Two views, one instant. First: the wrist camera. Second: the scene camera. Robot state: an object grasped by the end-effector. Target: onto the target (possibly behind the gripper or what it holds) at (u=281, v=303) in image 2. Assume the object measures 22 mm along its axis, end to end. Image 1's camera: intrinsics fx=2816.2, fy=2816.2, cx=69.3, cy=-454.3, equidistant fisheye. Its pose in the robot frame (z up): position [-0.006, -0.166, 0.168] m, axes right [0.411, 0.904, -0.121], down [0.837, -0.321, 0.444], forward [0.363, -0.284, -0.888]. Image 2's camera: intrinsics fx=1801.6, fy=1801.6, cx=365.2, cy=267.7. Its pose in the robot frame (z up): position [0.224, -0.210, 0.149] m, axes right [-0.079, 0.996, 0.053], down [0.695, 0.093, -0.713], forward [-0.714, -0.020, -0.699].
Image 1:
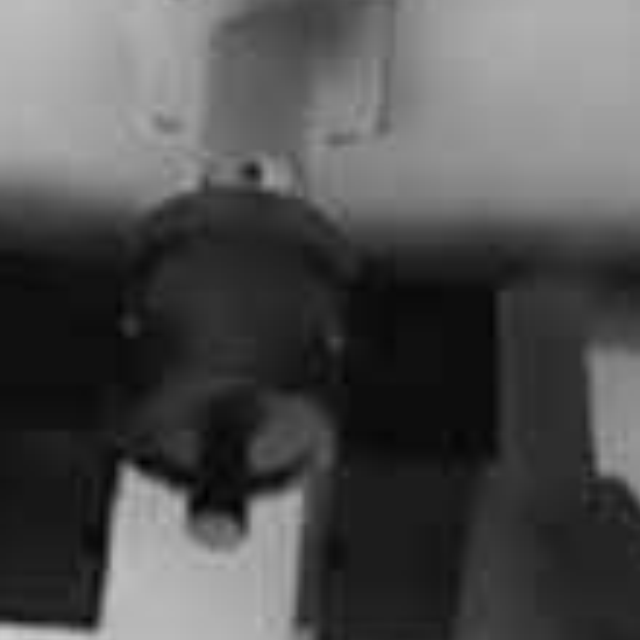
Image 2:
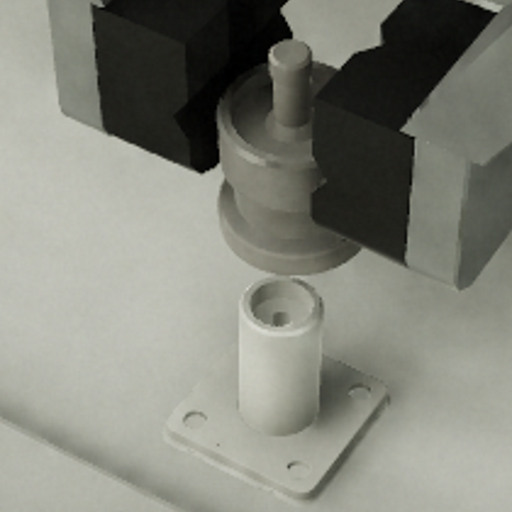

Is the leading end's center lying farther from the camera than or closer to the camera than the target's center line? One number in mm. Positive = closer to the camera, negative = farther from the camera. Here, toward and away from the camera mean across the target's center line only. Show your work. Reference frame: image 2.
Image 2: leading end at (297, 218), target at (281, 303)
Image 1: leading end at (240, 259), target at (247, 191)
Let g be the gap along the axis, d the offset away from image 2's camera, and s the offset to the right in image 2
s ≈ 1.3 mm
In image 2 it looks 8.1 mm out along the axis: 0.7 g + 0.71 d = 8.1
In image 1 it looks 4.3 mm out along the axis: 0.64 g - 0.65 d - 0.41 s = 4.3
Solving: g = 9.6 mm, d = 2.0 mm
Answer: -2.0
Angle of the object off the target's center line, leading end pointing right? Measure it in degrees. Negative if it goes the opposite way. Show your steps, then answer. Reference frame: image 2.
Leading end at (297, 218)
20 mm back along its center line: (291, 68)
If it were straight, that would be at (303, 51)
The difference has a component of 11.4 px left
At about 11.52 px/mm, that's 11.4 / 11.52 = 1.0 mm
Its back end leans asin(1.0 / 20) = 3° that way, so its leading end points right
Answer: 3
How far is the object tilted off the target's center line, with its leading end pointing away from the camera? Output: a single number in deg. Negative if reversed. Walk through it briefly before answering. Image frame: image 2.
If it were straight, the object would be seen about 47° from end-on
It's seen about 41° from end-on
Its back end leans 47 - 41 = 6° closer to the camera, so its leading end points farther from the camera
Answer: 6
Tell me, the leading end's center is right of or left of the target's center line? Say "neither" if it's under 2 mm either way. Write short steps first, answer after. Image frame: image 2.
Leading end at (297, 218), target at (281, 303)
Gap along the axis ≈ 9.6 mm
Pushed straight on, it lands at (294, 289)
Its miss has a component of 13.0 px right
Scale that way ≈ 10.17 px/mm
Offset = 13.0 / 10.17 = 1.3 mm
Answer: neither
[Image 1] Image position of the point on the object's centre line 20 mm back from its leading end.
(218, 509)
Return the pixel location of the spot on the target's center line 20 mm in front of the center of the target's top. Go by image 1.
(223, 397)
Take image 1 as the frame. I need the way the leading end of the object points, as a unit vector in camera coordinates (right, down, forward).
[0.11, -0.55, 0.83]
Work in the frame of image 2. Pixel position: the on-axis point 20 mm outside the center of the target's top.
(285, 148)
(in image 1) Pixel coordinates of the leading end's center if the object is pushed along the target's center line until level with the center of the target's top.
(250, 165)
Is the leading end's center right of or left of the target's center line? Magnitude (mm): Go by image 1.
0.0 mm
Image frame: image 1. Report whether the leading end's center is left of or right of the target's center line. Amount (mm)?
0.0 mm
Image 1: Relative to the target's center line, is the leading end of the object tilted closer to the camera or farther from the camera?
closer
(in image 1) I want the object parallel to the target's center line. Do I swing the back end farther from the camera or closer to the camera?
closer
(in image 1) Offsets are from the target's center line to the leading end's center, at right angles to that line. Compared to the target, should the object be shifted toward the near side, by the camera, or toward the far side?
Toward the far side, 2.3 mm.
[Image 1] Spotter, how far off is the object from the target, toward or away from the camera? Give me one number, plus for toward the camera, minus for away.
+2.3 mm
